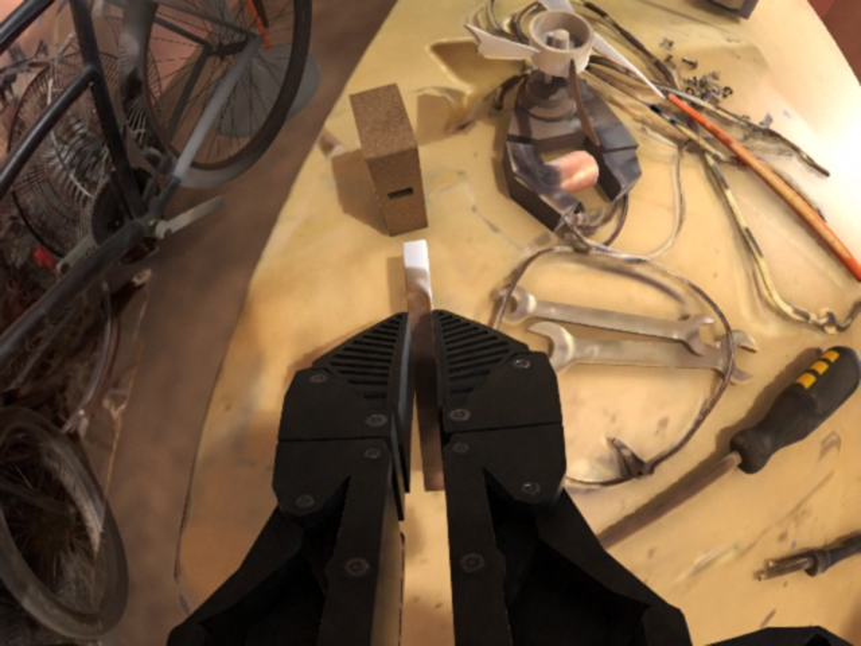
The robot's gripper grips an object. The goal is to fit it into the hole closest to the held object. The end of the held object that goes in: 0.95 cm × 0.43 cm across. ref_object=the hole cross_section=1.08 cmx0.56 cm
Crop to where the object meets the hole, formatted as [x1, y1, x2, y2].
[300, 140, 500, 340]
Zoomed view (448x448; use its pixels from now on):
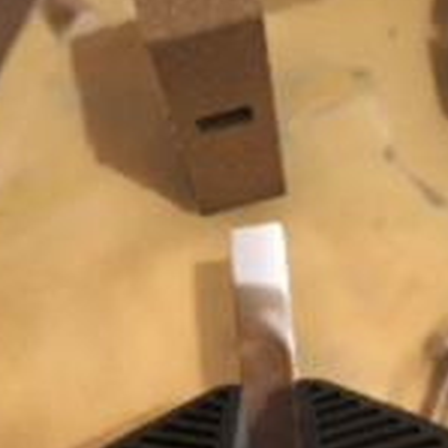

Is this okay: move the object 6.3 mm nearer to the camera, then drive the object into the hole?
Not yet. Swing the object's tail end 10° to the right, pivoting on its leading end. Roll it 7° clockwise, as seen from its tail end. Then make that move, and slide it straight in.

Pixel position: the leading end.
[255, 230]

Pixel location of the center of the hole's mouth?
[224, 120]

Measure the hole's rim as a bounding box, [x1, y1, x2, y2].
[193, 105, 253, 135]

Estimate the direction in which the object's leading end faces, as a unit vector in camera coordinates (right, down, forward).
[-0.09, -0.97, 0.24]

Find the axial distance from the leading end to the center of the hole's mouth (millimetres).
20.4

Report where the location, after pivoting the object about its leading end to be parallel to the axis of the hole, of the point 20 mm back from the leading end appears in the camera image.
[284, 331]

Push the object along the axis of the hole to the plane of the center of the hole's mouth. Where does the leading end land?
[228, 137]
